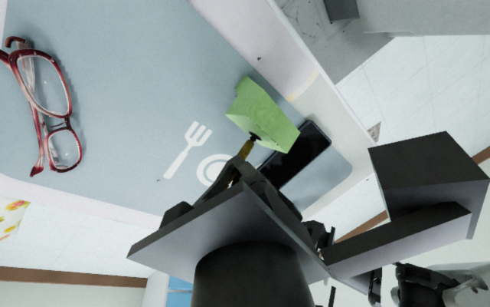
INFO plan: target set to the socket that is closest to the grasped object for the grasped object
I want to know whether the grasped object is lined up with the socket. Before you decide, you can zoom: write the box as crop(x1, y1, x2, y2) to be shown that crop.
crop(210, 100, 310, 200)
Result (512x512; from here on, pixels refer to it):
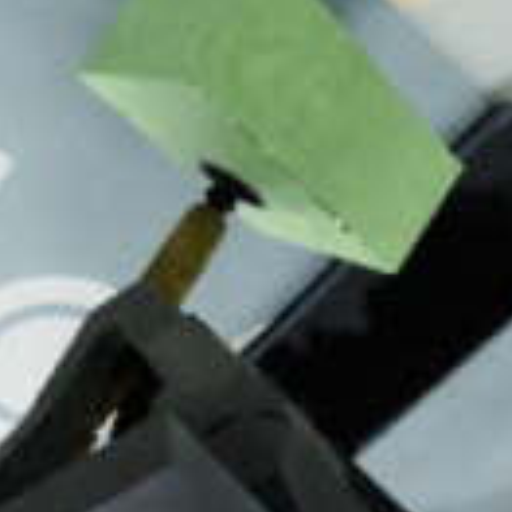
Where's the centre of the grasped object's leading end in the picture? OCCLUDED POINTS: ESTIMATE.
x=222, y=196
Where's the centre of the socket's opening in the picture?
x=231, y=185
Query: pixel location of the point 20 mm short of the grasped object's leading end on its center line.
x=180, y=260
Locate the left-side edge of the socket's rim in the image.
x=200, y=164
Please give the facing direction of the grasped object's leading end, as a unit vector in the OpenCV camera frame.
[0.49, -0.75, 0.45]
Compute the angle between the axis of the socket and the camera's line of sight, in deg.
77
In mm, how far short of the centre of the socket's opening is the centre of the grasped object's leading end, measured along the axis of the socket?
1.2 mm
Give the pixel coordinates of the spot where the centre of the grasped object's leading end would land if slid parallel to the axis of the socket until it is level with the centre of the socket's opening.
x=225, y=191
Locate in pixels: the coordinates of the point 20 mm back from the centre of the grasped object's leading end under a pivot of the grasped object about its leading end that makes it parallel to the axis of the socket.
x=174, y=268
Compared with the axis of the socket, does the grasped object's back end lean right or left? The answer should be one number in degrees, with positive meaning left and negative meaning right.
-1
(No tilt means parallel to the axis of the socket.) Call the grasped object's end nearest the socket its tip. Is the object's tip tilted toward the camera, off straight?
No.
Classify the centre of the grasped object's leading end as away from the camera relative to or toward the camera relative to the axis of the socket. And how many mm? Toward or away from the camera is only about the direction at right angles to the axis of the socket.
Unclear from this view: somewhere between 4.0 mm toward and 12.0 mm away. I'd look again from closer, or from another side.
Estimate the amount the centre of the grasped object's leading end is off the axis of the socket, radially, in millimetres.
8.9
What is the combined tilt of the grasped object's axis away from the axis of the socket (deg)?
21
